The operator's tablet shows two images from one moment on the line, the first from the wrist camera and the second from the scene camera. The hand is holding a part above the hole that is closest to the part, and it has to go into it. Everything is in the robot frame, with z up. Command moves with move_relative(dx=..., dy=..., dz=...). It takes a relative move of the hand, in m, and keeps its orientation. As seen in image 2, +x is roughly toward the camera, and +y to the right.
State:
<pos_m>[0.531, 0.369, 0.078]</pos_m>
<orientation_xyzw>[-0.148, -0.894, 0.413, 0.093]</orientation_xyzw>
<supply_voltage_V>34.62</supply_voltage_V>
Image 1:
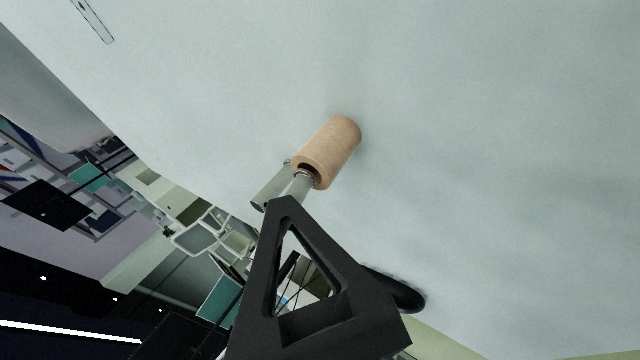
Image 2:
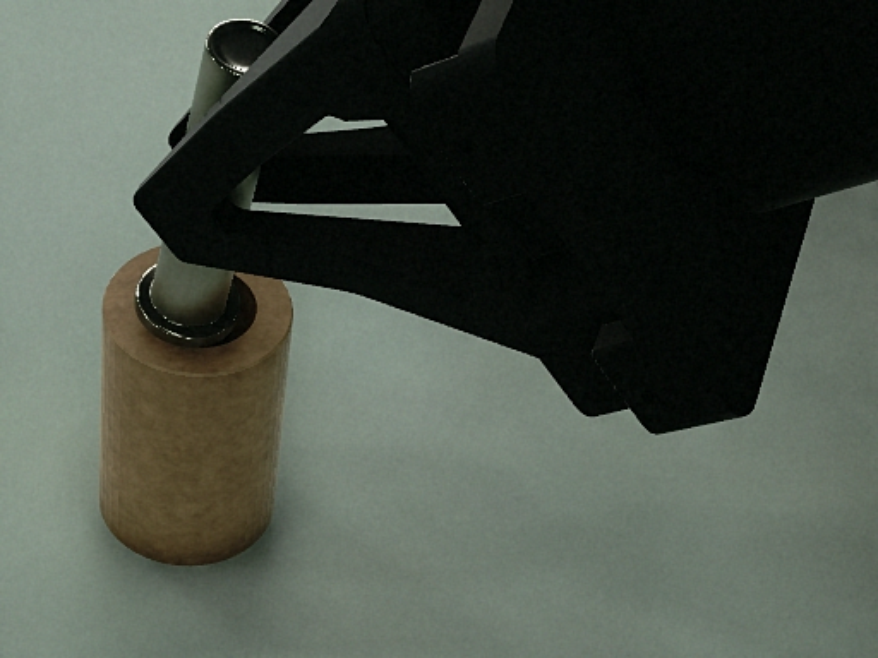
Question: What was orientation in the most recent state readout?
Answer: [-0.148, -0.894, 0.413, 0.093]
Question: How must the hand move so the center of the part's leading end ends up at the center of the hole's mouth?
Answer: move_relative(dx=-0.002, dy=0.002, dz=-0.001)
